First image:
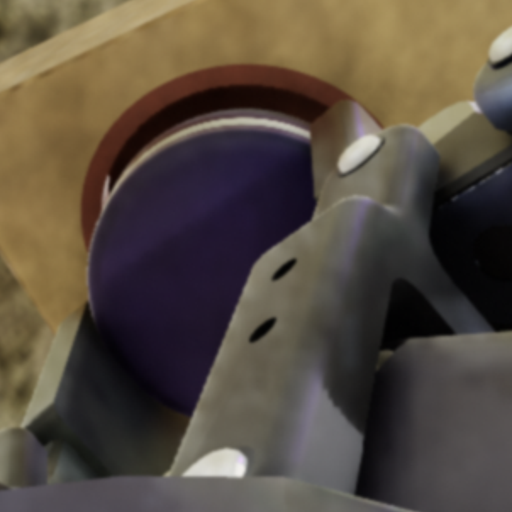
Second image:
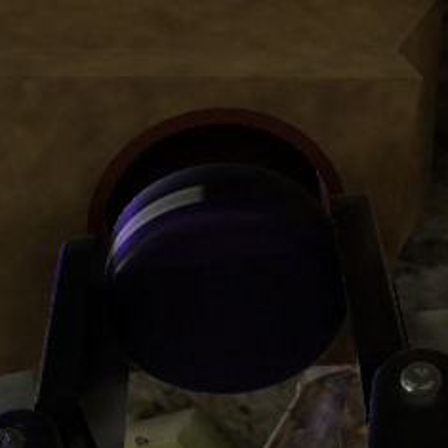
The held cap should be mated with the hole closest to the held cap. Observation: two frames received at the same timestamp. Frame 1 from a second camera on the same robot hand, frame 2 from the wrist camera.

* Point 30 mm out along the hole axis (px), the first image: (242, 332)
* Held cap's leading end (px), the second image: (223, 256)
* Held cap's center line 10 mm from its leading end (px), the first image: (243, 274)
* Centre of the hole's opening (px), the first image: (246, 221)
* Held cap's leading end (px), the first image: (245, 250)
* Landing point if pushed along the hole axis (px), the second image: (218, 230)

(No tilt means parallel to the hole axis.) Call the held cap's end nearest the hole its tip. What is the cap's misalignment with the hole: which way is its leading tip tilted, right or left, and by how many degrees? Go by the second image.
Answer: Right, 6 degrees

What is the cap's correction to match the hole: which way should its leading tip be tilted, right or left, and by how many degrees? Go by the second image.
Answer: Left, 6 degrees
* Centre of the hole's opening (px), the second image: (218, 229)
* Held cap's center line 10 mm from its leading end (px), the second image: (225, 295)
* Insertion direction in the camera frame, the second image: [-0.11, -0.42, 0.90]

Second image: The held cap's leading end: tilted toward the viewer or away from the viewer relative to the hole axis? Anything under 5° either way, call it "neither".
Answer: Toward

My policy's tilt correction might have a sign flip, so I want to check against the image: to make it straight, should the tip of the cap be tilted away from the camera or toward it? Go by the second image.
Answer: The tip should be tilted away from the camera.
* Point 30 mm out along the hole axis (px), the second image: (238, 324)
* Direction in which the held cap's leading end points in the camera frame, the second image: [-0.03, -0.56, 0.83]
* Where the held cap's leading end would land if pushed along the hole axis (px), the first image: (246, 219)

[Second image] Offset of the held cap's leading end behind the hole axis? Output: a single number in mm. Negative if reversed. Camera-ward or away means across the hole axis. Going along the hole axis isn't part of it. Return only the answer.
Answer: 0.3
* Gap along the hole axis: 9.4 mm
